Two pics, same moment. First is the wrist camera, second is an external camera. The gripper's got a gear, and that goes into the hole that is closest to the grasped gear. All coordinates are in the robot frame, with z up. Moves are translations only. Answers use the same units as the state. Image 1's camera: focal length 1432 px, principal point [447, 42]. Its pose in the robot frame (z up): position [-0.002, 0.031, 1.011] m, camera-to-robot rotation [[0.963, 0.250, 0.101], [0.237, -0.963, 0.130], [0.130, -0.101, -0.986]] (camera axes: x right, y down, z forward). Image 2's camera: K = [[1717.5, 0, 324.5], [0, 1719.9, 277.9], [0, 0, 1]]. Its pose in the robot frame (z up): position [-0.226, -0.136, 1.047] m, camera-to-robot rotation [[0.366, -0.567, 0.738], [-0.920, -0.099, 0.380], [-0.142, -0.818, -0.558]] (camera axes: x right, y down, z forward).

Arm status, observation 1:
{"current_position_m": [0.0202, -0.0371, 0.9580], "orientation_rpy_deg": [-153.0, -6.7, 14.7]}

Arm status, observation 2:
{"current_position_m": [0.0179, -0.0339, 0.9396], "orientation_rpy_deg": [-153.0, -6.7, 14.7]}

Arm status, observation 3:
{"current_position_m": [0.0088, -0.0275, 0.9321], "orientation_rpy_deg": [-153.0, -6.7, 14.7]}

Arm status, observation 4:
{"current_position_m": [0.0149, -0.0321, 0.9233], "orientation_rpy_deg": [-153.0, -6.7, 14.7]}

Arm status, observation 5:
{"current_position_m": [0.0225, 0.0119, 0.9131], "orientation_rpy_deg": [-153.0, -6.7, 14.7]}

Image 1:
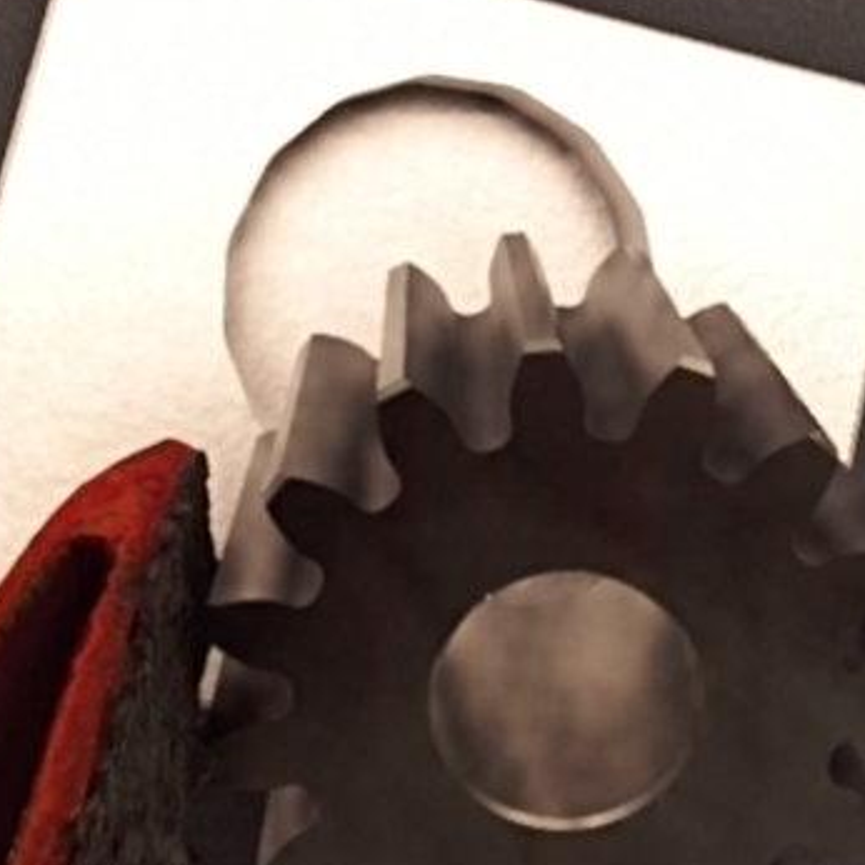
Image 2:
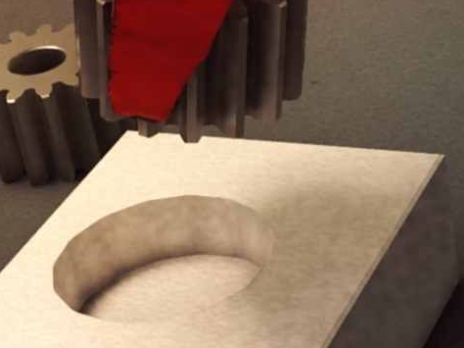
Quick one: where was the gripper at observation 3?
[0.0088, -0.0275, 0.9321]
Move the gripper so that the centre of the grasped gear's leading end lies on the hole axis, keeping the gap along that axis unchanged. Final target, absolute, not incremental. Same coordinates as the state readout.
[0.0178, 0.0241, 0.9131]
